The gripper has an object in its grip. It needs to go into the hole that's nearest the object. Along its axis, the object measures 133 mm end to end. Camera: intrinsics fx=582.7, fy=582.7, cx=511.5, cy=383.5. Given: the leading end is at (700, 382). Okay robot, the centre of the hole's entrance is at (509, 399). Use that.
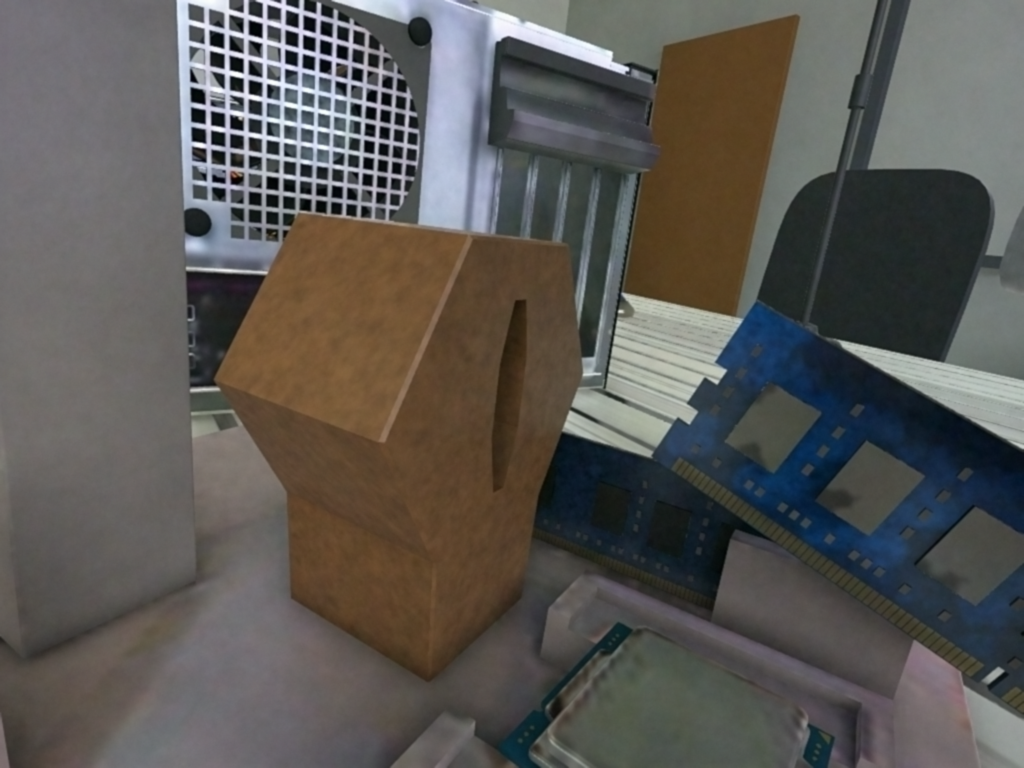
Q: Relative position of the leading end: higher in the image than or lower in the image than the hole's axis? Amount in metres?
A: higher, 0.0108 m
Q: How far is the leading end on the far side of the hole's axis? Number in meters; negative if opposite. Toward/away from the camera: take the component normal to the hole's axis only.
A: +0.0032
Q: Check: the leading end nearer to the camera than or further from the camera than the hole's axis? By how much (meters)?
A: further, 0.0032 m
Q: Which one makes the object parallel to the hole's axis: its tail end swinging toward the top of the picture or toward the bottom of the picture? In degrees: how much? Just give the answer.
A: up, 19 deg
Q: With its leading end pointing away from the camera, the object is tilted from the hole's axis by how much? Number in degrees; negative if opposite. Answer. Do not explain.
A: -10
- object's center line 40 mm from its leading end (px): (955, 543)
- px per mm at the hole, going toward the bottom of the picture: 5.6
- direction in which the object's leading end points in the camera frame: [-0.78, -0.55, 0.30]
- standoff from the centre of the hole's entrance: 0.0310 m
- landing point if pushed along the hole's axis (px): (532, 343)
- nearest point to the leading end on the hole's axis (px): (678, 448)
